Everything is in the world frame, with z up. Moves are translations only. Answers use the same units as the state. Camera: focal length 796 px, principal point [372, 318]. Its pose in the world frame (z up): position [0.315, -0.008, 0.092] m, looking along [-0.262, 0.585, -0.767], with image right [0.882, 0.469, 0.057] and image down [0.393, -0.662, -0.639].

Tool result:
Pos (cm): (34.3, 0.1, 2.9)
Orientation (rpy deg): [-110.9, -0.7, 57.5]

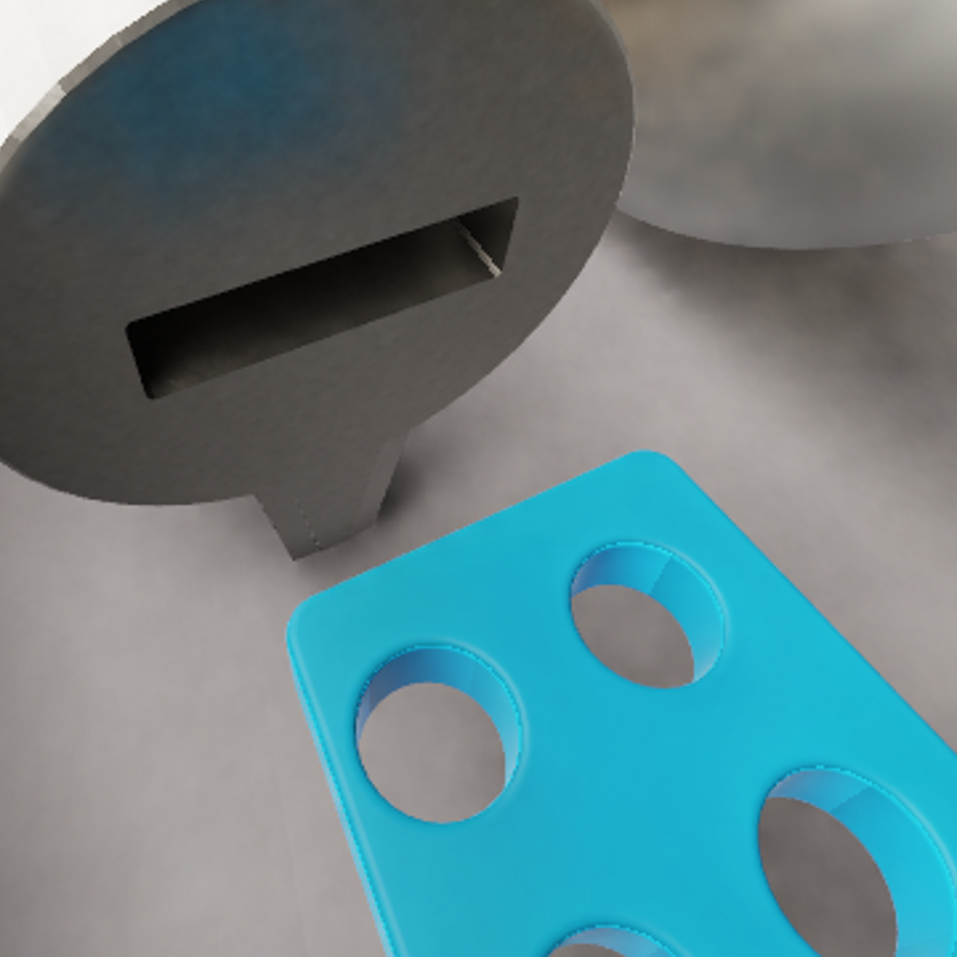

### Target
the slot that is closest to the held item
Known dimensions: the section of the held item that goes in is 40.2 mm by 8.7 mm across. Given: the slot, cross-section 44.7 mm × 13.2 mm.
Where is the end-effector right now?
(34.3, 0.1, 2.9)

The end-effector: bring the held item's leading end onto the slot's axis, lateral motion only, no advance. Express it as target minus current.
(0.0, 0.0, 0.3)
